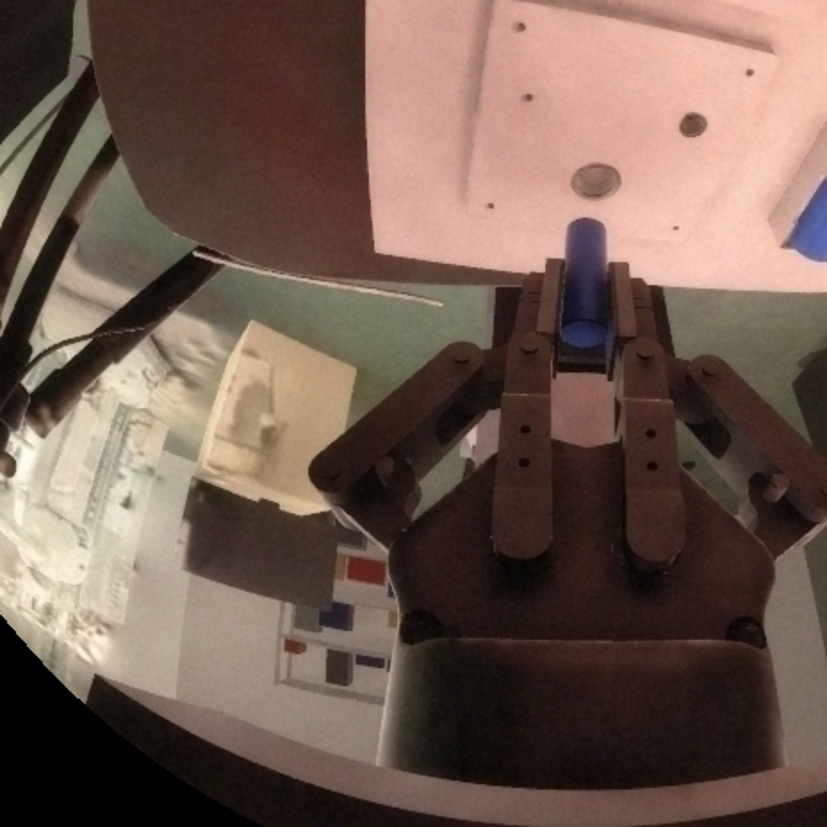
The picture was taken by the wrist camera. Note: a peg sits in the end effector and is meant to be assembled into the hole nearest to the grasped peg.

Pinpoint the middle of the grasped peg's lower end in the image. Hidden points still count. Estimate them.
(586, 231)

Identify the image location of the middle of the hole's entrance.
(596, 182)

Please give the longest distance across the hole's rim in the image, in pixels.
39

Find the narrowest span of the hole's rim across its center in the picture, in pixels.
28

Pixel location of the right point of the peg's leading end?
(606, 230)

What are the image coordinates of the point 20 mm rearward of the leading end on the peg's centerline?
(585, 269)

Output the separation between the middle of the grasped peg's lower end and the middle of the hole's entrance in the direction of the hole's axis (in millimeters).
31.1

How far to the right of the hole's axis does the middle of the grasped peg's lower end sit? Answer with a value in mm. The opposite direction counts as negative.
-5.9

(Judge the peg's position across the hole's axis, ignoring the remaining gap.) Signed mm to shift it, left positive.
-5.9 mm

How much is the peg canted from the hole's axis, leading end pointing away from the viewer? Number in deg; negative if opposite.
5

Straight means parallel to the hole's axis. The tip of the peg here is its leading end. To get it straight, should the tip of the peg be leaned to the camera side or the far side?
Lean it 5° to the camera side.

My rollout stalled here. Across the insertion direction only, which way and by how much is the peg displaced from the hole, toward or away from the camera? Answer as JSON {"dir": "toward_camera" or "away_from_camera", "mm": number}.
{"dir": "toward_camera", "mm": 2.7}

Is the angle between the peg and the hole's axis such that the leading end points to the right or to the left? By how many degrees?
4° right

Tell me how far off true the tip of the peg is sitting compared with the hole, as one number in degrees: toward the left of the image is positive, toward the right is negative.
-4°
